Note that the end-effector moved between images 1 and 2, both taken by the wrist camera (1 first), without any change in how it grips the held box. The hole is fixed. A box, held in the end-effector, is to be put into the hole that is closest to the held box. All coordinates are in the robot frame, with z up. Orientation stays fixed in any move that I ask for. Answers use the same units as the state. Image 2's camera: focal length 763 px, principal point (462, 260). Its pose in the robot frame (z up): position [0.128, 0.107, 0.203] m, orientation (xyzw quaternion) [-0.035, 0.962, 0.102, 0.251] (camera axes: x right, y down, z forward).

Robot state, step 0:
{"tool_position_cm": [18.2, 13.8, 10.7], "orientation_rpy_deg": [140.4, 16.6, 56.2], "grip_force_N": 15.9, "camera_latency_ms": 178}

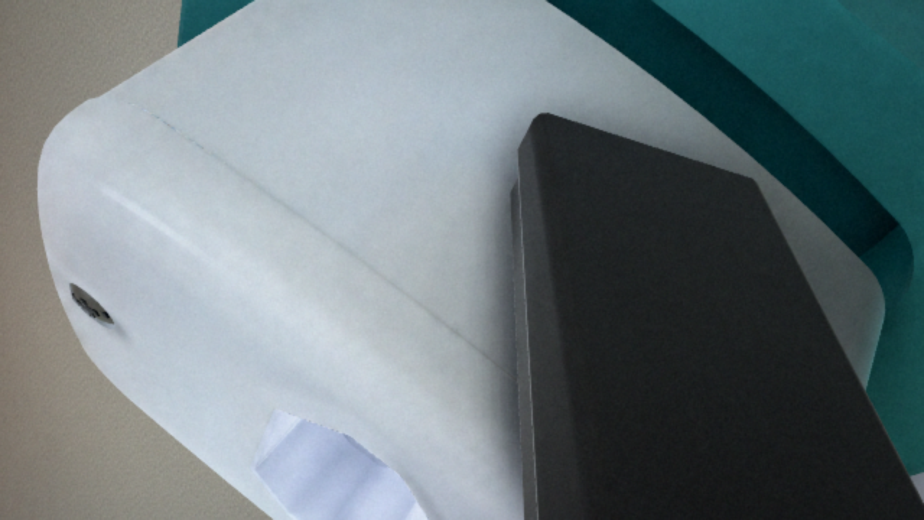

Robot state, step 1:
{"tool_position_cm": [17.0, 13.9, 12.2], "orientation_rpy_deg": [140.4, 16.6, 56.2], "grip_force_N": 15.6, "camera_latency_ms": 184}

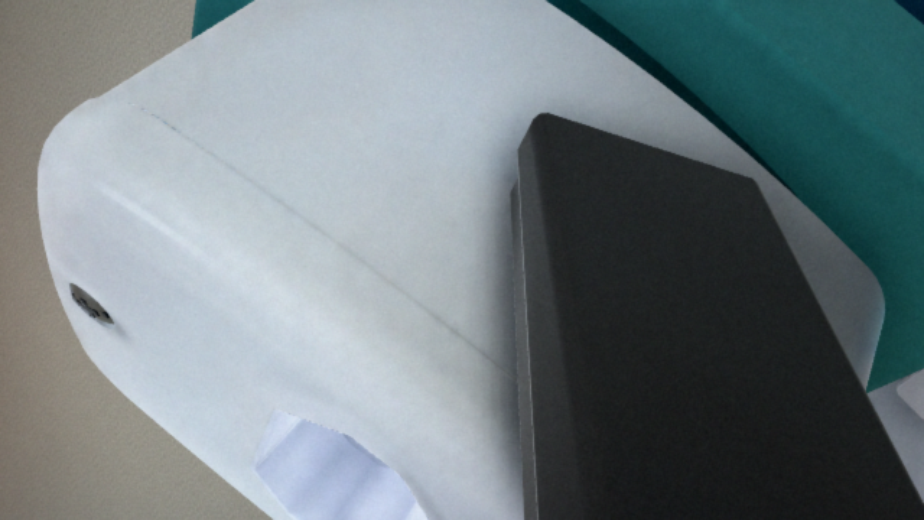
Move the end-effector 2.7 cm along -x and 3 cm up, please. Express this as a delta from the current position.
[-2.7, 0.0, 3.0]
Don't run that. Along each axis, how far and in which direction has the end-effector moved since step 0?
[-1.2, 0.1, 1.5]
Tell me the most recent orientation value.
[140.4, 16.6, 56.2]
